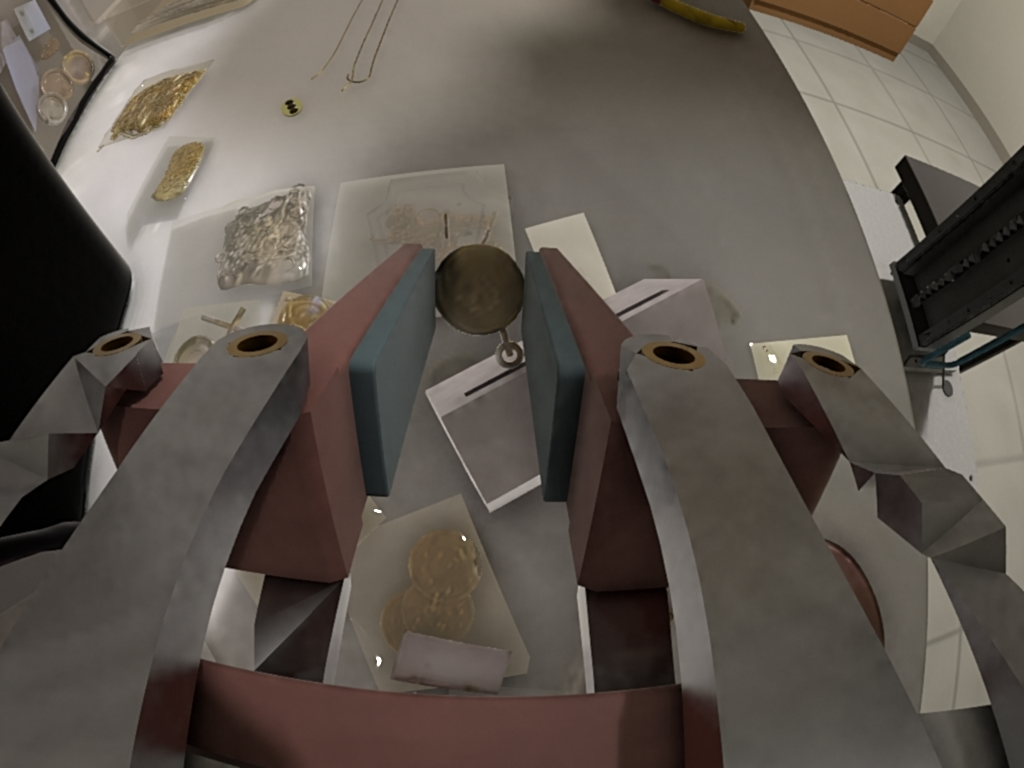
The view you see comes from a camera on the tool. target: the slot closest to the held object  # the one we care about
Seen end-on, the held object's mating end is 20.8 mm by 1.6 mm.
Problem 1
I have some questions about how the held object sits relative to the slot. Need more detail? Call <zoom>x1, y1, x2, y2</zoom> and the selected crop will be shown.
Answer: <zoom>400, 180, 670, 450</zoom>
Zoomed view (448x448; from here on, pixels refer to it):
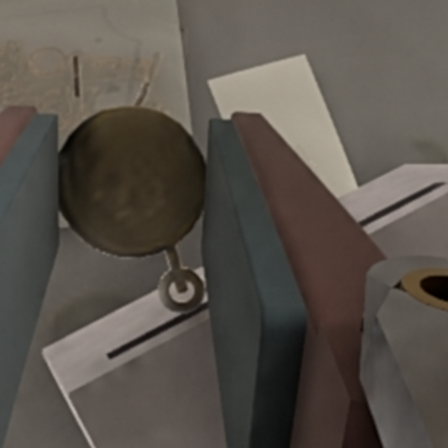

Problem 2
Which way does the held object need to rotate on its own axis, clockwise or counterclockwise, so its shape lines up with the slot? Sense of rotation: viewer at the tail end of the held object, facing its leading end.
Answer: Counterclockwise

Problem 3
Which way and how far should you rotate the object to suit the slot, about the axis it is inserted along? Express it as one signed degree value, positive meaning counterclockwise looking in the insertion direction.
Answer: +20°

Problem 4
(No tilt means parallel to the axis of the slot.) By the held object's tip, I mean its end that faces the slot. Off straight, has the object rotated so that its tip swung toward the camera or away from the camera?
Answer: Away from the camera

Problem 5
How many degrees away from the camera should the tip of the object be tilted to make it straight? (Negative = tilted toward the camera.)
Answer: -9°

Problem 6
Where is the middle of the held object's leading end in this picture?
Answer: [190, 310]

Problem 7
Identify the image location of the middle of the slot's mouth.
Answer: [176, 320]

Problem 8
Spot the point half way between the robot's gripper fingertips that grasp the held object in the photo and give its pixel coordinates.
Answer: [131, 187]

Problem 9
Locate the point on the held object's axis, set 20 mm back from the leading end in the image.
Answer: [133, 188]

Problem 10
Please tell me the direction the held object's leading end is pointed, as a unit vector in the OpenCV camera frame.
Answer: [0.39, 0.81, 0.43]

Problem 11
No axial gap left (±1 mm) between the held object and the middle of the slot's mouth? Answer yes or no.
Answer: Yes

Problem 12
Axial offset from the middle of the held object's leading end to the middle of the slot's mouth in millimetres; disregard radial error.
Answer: 0.5 mm

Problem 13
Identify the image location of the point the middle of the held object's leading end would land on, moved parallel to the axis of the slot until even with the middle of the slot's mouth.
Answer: [192, 313]
